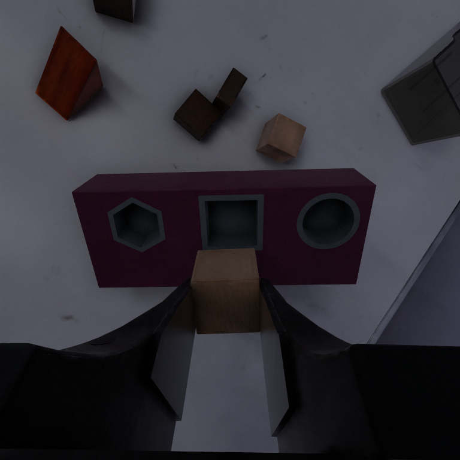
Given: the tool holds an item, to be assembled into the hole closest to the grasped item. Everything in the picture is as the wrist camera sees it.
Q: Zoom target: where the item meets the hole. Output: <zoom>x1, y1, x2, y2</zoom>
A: <zoom>120, 180, 300, 360</zoom>
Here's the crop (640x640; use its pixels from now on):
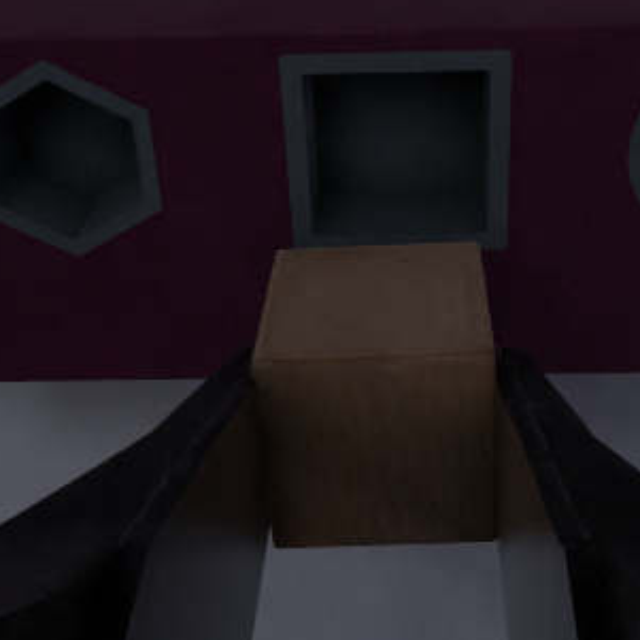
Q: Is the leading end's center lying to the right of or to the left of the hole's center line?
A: Left
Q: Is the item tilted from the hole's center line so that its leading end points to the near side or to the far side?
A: Far side
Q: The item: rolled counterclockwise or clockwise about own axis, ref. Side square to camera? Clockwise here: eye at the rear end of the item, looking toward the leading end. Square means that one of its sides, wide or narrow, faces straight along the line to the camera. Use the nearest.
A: Counterclockwise
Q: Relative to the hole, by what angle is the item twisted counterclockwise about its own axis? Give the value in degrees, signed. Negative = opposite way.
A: 1
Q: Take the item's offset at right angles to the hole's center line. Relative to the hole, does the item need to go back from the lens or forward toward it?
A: Forward toward the lens, 15.3 mm.
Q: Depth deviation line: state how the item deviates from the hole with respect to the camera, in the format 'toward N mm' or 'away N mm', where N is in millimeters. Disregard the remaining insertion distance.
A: away 15.3 mm
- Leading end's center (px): (382, 329)
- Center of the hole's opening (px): (397, 156)
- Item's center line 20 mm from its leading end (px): (380, 409)
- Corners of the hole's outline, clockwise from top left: (301, 74), (490, 70), (487, 233), (312, 236)
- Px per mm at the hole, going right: 5.8
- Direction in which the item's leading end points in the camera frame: [0.01, -0.41, 0.91]
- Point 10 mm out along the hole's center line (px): (397, 183)
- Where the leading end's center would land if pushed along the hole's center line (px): (386, 233)
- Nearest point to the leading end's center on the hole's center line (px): (396, 244)
